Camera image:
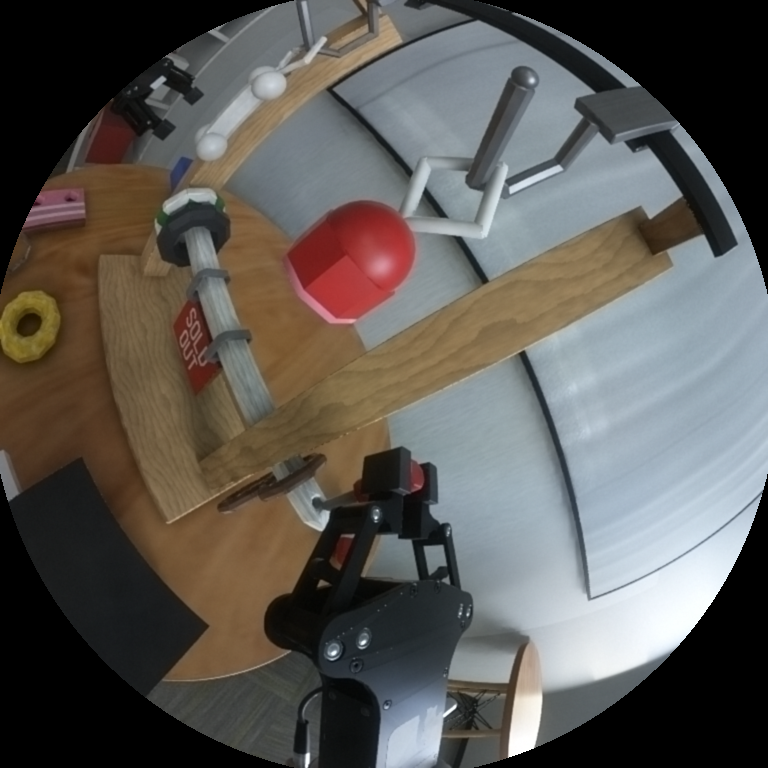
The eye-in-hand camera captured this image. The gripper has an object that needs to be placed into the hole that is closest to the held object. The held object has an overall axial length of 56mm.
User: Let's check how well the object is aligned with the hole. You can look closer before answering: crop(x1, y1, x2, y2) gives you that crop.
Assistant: crop(280, 460, 380, 560)
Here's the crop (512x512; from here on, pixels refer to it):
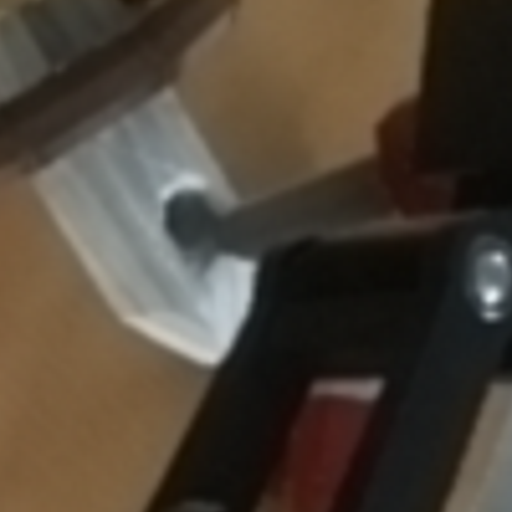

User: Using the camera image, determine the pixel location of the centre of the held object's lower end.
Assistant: (220, 243)

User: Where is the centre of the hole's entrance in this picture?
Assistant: (197, 218)

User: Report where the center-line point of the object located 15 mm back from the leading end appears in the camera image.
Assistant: (326, 206)

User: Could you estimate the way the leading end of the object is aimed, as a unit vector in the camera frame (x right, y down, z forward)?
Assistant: [-0.79, 0.49, 0.38]

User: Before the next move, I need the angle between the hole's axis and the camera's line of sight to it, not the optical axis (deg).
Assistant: 43

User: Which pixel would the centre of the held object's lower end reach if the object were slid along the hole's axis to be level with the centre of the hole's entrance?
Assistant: (190, 249)

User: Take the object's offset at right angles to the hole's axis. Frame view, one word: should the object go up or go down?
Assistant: up

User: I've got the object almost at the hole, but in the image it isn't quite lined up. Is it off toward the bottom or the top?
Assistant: bottom

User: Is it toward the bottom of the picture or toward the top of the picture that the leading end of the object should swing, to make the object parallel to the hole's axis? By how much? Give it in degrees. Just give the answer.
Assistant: 5° up

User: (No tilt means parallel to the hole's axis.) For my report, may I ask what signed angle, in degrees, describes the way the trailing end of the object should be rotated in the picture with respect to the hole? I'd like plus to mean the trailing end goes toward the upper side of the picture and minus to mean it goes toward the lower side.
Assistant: -5°
